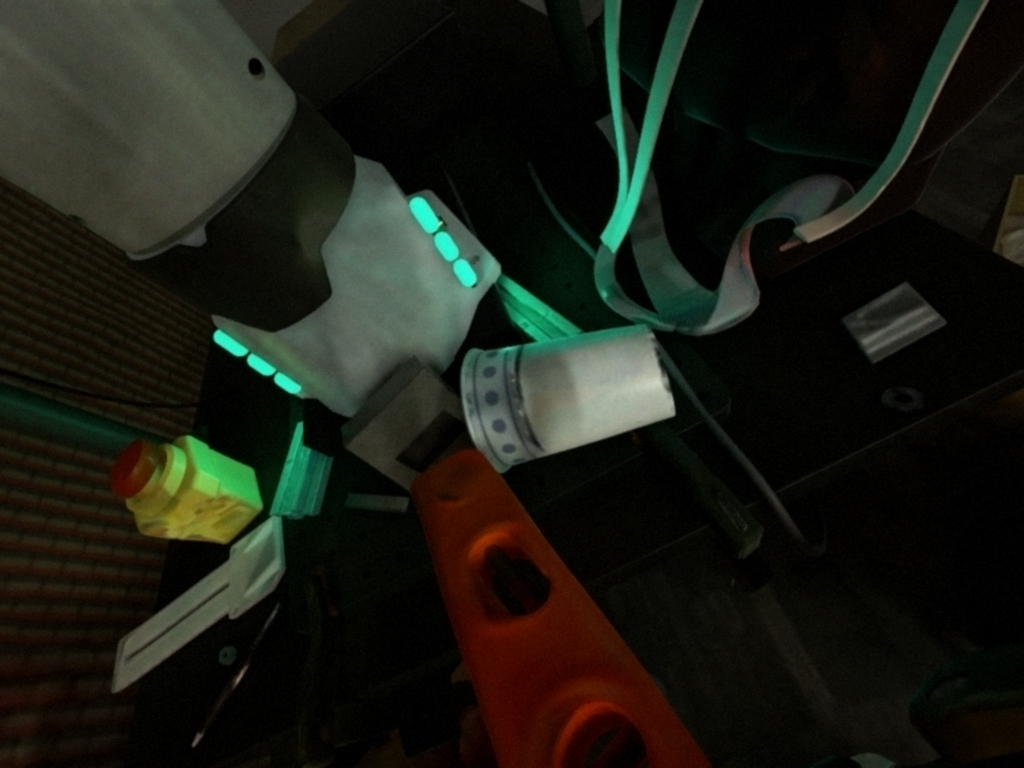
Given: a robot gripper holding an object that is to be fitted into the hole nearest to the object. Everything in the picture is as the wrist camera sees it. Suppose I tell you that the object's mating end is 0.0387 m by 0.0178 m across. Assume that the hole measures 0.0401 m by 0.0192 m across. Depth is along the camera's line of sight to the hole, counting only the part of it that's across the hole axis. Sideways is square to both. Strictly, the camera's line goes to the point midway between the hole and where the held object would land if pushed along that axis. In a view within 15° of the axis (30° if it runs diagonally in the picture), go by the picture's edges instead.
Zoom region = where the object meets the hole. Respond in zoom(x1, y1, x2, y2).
zoom(190, 250, 700, 760)
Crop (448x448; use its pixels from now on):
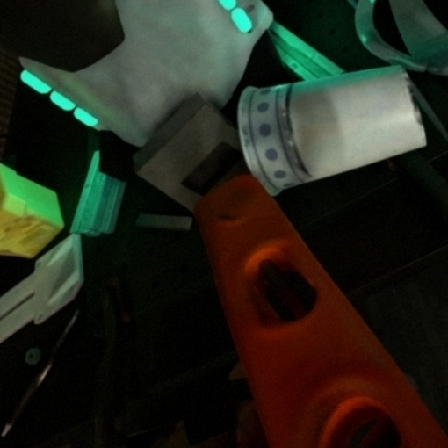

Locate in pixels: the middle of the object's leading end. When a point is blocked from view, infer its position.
(227,195)

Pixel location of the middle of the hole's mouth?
(212,168)

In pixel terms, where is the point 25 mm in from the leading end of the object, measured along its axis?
(241,221)

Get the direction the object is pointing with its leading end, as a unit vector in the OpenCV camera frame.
[-0.40, -0.34, 0.85]

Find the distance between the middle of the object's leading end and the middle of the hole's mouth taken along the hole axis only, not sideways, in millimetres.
34.9

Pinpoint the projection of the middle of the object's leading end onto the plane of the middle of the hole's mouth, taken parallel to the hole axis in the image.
(212,168)

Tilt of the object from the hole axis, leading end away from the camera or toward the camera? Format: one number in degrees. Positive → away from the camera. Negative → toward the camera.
-1

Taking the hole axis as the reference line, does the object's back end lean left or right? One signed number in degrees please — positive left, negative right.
+1

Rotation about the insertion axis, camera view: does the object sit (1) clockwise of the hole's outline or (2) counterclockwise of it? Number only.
1

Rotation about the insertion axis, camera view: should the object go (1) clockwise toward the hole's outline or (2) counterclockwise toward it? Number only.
2

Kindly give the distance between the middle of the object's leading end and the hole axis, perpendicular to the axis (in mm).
0.6
